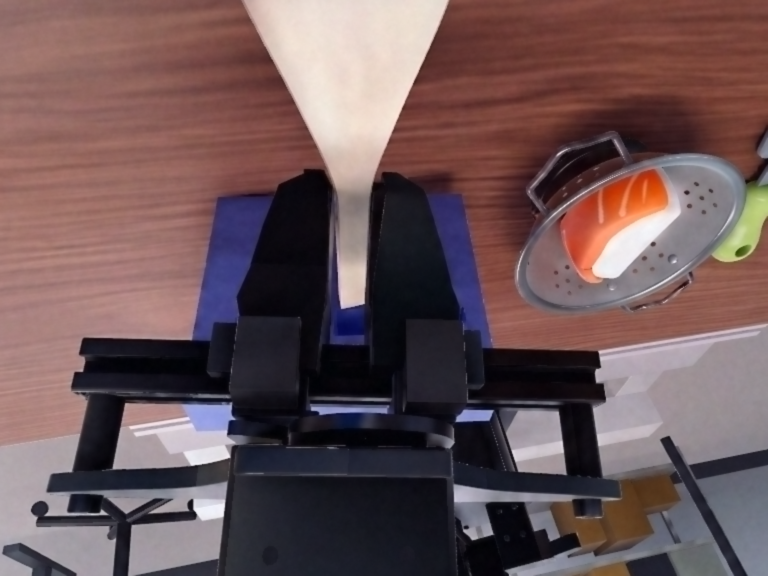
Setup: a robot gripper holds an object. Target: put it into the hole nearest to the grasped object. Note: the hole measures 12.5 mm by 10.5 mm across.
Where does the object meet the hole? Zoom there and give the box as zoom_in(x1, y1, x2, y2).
zoom_in(290, 210, 440, 360)
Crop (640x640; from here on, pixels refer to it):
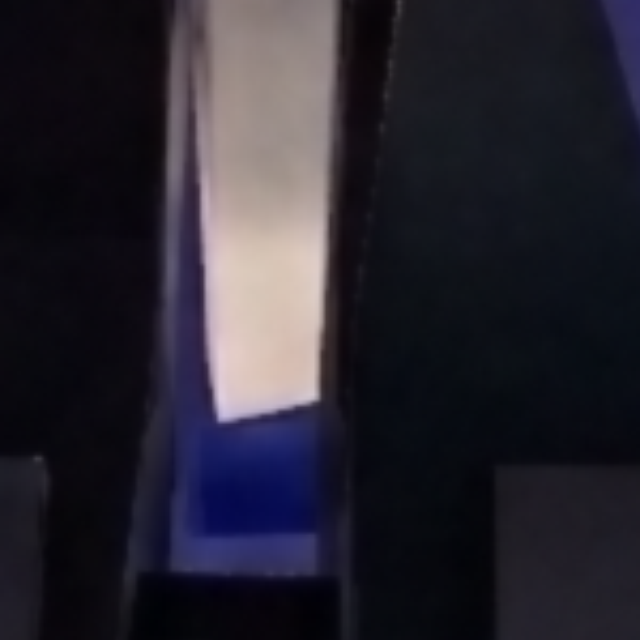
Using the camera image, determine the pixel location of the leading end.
x=262, y=382
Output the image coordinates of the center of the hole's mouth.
x=263, y=478
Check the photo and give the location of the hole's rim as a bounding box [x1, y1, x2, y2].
[183, 422, 345, 537]
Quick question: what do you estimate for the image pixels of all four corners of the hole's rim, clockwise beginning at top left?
x=183, y=426, x=340, y=422, x=345, y=533, x=183, y=537
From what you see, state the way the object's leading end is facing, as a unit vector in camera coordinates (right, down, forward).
[-0.04, 0.40, 0.91]
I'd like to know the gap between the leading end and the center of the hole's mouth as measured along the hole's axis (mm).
13
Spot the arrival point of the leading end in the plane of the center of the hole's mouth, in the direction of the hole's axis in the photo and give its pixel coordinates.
x=264, y=479
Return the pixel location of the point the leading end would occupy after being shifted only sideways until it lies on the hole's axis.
x=261, y=382
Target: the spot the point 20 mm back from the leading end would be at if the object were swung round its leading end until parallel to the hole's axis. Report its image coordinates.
x=258, y=206
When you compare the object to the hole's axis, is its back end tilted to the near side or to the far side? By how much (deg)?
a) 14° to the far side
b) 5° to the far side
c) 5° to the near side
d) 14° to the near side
d
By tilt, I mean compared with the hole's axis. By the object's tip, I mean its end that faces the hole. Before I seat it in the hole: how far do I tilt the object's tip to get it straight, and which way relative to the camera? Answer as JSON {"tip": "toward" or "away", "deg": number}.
{"tip": "toward", "deg": 14}
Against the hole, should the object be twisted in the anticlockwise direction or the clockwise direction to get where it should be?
clockwise
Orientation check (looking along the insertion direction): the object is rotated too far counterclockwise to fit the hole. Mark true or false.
True
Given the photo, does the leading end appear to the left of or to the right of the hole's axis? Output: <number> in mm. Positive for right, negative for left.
0
